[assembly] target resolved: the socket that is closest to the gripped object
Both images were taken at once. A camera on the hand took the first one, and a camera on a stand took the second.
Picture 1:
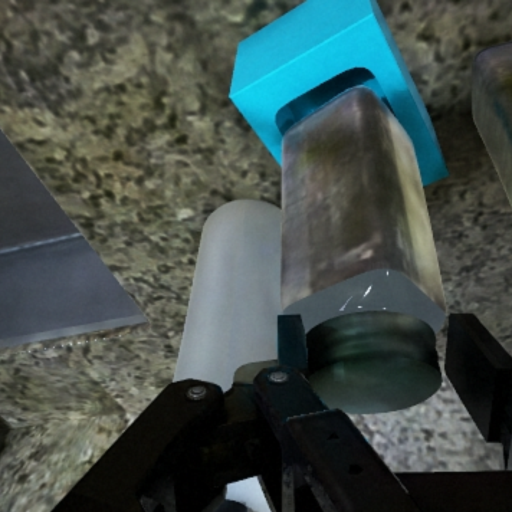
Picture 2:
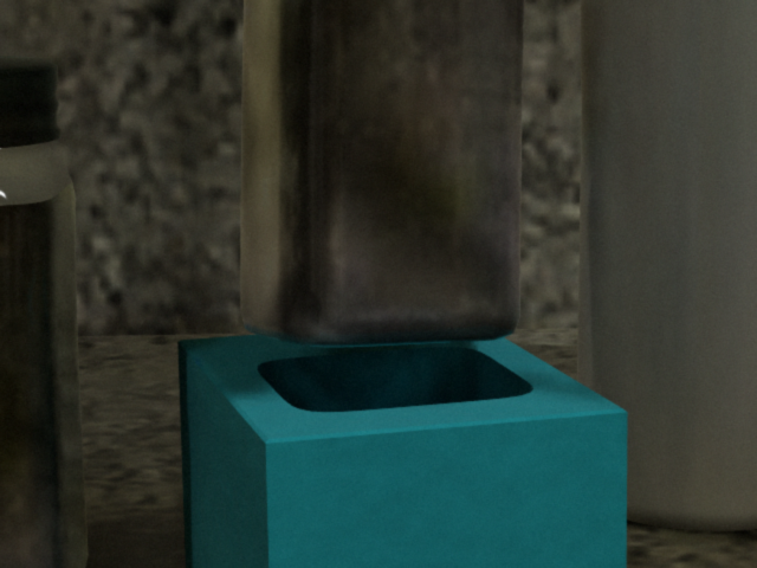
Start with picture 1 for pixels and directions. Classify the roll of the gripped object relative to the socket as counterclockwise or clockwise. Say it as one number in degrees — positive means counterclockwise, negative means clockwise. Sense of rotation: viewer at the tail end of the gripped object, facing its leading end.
8

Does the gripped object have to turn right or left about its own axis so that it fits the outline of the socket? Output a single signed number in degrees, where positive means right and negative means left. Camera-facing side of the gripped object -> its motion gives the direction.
8

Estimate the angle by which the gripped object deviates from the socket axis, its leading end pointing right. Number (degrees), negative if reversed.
0

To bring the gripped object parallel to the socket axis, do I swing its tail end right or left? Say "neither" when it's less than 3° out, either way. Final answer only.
neither

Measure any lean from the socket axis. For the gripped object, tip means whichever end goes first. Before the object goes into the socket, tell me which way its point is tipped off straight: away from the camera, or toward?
Toward

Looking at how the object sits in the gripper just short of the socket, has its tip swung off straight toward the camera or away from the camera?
Its tip has swung 7° toward the camera.
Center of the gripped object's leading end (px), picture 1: [347, 139]
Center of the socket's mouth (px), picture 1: [340, 129]
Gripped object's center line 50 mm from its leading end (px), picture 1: [358, 225]
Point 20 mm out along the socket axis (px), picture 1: [343, 155]
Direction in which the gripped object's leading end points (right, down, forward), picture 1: [-0.02, -0.80, 0.60]
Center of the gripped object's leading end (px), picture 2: [377, 336]
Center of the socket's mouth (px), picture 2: [391, 377]
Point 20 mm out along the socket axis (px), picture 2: [389, 278]
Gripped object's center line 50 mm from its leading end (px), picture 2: [374, 82]
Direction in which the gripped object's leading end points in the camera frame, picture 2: [0.01, 1.00, 0.05]
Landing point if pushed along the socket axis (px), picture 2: [378, 377]
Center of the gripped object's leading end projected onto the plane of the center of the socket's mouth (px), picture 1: [346, 129]
